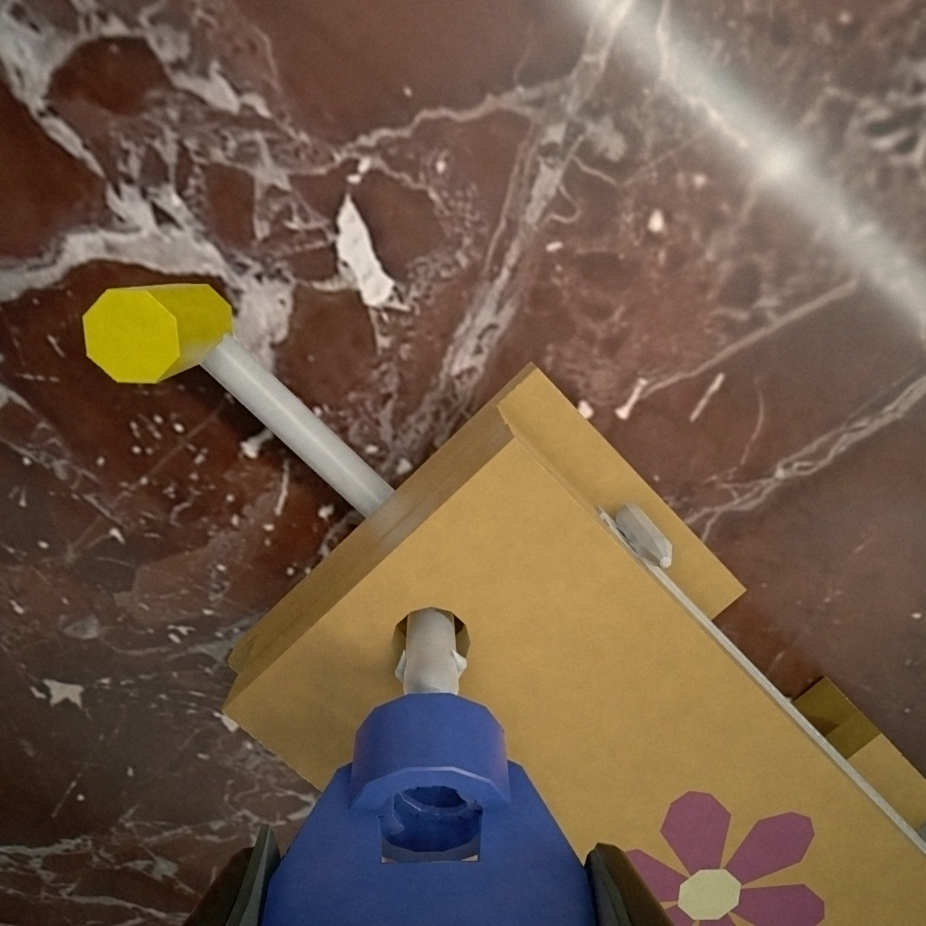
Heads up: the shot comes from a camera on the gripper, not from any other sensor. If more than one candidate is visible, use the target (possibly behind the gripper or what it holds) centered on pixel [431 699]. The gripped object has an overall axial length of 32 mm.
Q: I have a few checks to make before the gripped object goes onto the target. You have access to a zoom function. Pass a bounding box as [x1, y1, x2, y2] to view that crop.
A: [250, 496, 680, 926]
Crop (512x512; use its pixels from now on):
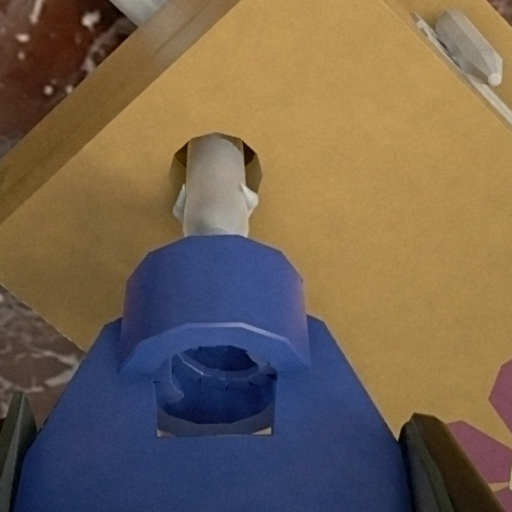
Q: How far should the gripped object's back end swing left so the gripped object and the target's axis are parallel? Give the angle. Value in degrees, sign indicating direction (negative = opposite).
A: -0.5
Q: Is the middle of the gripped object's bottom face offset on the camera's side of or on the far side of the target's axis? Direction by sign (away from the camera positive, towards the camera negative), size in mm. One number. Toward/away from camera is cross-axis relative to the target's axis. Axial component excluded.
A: -2.6
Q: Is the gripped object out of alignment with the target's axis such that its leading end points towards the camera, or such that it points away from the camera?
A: towards
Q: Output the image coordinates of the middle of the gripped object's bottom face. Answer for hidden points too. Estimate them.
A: (214, 291)
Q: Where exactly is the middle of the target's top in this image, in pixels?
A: (216, 242)
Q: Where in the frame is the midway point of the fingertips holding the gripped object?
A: (215, 475)
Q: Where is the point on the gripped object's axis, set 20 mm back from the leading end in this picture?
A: (214, 457)
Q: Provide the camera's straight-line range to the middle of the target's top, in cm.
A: 12.7 cm
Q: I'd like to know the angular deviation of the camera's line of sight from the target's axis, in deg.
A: 33.1°
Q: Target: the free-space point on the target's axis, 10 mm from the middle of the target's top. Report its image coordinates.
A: (216, 287)
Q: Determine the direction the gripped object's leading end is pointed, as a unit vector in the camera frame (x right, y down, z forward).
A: [-0.03, -0.52, 0.85]
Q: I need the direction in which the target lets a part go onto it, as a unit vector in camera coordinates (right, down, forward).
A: [-0.05, -0.26, 0.96]
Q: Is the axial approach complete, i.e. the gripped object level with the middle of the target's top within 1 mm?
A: no
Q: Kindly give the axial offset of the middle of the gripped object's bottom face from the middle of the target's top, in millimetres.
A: 14.3 mm
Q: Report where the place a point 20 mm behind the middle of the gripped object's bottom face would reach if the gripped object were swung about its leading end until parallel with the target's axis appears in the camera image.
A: (215, 417)
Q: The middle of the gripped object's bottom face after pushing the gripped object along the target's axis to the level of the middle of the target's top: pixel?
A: (214, 226)
